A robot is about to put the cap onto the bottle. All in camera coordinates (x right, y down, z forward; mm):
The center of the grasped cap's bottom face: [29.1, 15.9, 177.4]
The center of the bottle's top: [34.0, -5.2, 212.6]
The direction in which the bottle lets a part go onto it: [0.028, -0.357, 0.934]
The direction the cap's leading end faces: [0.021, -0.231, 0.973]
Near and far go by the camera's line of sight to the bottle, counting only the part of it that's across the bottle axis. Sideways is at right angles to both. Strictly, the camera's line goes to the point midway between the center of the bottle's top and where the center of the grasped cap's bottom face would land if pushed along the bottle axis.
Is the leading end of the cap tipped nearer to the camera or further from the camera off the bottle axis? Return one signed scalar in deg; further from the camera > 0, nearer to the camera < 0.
+7

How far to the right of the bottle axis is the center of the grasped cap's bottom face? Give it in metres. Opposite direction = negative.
-0.006

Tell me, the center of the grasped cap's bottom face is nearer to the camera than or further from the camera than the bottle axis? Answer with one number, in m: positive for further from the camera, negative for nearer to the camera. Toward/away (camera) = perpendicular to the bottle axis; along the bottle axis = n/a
+0.005

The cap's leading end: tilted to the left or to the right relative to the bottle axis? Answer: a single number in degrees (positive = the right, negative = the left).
-3
